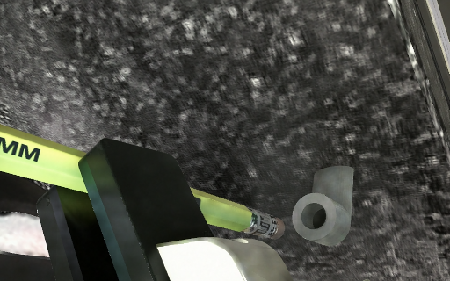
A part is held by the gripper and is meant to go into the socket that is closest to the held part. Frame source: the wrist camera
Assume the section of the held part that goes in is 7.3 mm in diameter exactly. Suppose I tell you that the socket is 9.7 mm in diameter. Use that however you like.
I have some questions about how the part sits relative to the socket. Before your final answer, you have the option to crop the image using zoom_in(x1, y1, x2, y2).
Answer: zoom_in(200, 131, 350, 281)
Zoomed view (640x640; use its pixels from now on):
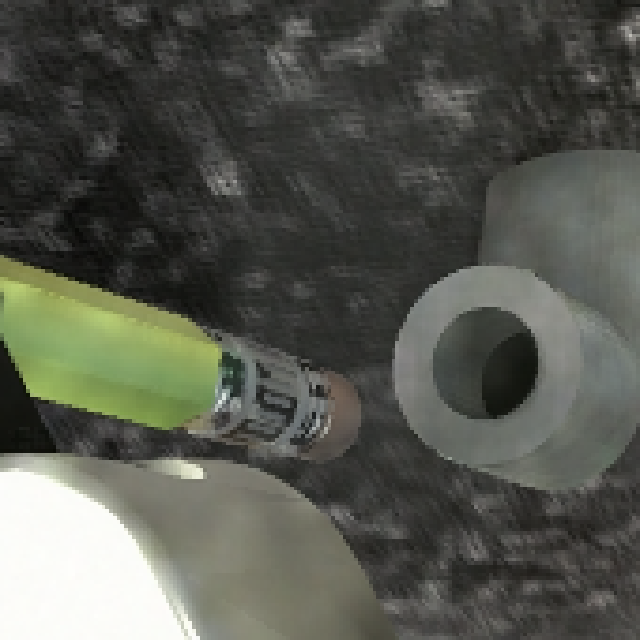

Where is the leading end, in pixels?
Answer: (324, 416)

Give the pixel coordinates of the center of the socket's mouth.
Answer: (484, 363)

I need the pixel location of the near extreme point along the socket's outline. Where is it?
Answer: (535, 382)

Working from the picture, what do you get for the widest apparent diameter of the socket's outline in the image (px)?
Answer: 115

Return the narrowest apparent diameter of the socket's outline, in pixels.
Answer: 106

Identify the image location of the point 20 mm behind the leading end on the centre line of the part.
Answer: (171, 371)

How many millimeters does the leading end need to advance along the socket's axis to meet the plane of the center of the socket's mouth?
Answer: 24 mm

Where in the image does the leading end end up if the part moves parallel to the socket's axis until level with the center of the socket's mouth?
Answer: (457, 462)

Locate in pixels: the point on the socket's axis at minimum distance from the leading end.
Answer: (356, 305)

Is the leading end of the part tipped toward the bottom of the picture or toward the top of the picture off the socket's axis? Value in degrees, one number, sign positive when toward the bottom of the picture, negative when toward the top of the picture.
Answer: -1

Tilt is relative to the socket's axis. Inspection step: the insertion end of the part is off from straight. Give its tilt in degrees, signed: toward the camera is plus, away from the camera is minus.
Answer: 3°
